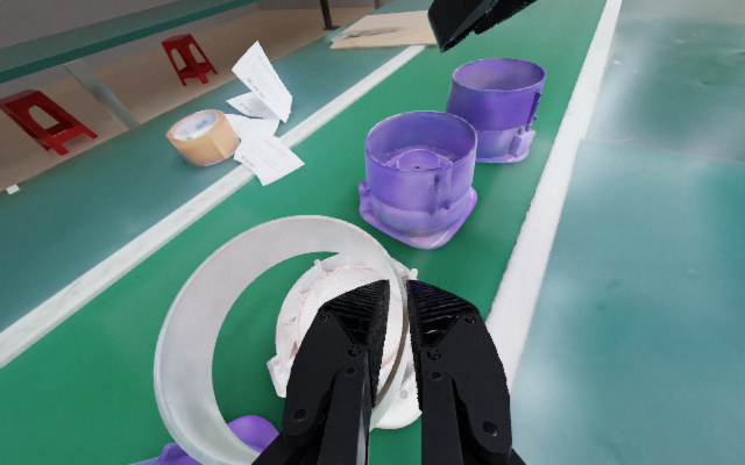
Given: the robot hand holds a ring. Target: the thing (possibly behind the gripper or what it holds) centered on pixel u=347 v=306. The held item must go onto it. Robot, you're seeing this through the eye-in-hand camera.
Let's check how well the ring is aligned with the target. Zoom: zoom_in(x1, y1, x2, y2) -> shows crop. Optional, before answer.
zoom_in(70, 105, 430, 465)
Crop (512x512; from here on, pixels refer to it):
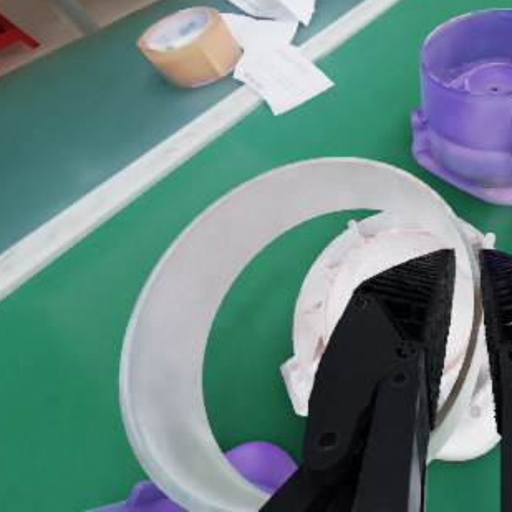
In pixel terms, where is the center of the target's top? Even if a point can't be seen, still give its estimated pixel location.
(395, 287)
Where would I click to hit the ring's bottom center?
(343, 323)
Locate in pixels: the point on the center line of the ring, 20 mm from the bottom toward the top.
(331, 311)
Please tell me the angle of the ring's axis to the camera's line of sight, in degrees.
20.3
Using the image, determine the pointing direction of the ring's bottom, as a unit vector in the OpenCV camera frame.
[0.04, 0.58, 0.81]
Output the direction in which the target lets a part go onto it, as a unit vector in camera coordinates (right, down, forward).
[0.12, 0.62, 0.78]
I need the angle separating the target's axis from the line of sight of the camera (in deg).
24.8
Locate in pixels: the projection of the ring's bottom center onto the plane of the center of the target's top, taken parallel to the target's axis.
(353, 333)
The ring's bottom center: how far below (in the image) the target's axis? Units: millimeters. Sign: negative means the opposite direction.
23
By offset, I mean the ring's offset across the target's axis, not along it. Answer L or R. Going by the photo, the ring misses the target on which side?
L
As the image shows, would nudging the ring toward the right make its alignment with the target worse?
No
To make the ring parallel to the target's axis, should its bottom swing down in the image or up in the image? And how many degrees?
2.9 degrees down
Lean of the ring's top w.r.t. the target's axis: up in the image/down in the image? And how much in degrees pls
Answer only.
2.9 degrees down
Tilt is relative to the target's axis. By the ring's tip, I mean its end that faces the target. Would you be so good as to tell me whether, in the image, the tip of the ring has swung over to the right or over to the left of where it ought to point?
It has swung 4.6° over to the left.
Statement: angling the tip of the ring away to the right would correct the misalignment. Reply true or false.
true
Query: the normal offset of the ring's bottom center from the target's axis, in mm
30
